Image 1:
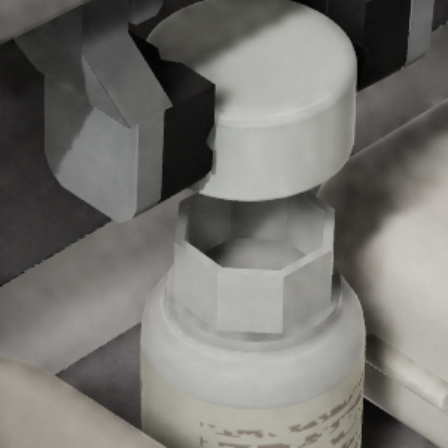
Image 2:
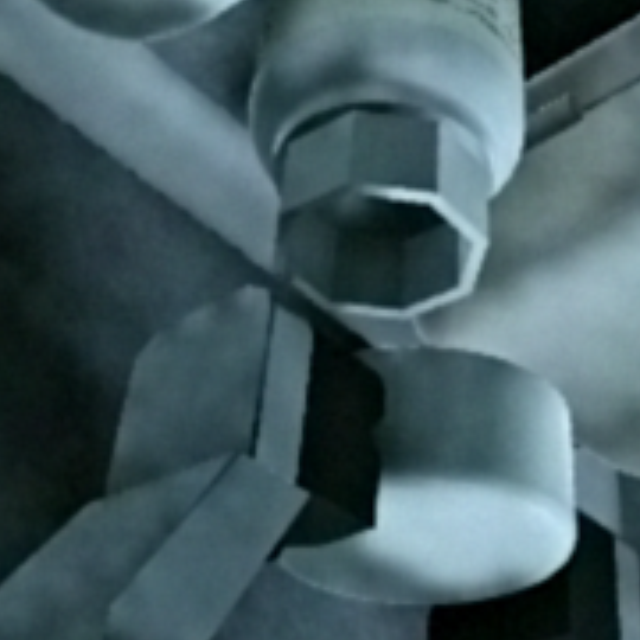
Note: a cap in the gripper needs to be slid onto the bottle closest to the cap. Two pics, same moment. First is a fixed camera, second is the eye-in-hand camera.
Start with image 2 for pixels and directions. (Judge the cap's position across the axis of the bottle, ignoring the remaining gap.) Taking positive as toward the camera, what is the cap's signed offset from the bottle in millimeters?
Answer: -1.7 mm
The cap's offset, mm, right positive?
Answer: 5.2 mm
